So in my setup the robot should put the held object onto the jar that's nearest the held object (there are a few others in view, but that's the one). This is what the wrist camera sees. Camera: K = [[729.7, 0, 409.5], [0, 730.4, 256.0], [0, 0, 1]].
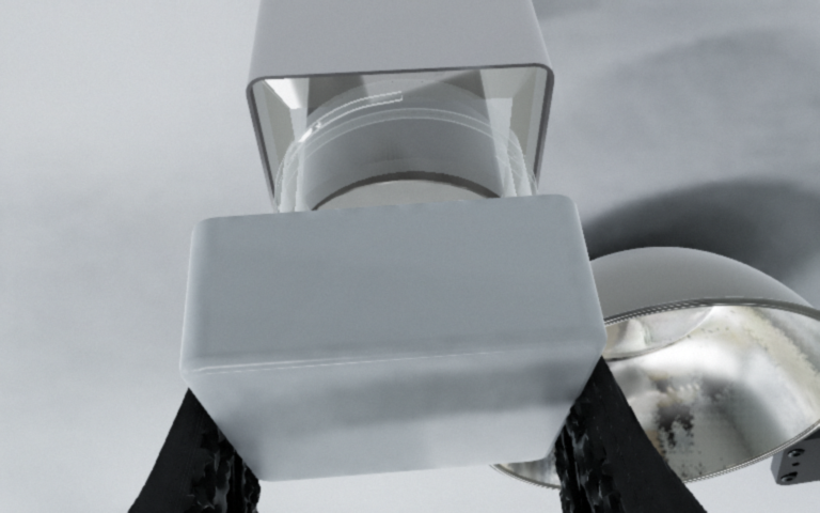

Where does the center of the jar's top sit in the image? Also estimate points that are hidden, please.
[409, 257]
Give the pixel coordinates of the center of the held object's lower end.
[391, 297]
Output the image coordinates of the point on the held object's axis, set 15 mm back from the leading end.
[396, 373]
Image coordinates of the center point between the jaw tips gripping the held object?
[393, 324]
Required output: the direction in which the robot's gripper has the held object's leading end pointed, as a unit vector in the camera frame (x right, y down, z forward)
[-0.08, -0.85, 0.52]
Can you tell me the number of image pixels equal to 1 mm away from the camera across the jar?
3.3
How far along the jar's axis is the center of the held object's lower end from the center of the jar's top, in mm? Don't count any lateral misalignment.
12 mm
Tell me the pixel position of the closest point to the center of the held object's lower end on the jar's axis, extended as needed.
[412, 305]
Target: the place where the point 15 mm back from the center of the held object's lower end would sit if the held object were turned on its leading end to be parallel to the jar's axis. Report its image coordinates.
[394, 367]
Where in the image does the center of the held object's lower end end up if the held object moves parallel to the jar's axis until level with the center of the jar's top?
[389, 250]
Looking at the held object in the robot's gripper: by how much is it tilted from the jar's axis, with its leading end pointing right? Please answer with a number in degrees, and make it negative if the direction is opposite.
-1
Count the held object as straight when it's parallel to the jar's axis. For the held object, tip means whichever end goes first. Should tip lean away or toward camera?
away
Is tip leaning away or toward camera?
toward
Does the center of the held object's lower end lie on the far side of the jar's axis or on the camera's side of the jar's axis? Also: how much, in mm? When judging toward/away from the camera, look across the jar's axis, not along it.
3 mm to the camera's side
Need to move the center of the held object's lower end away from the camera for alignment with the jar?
Yes
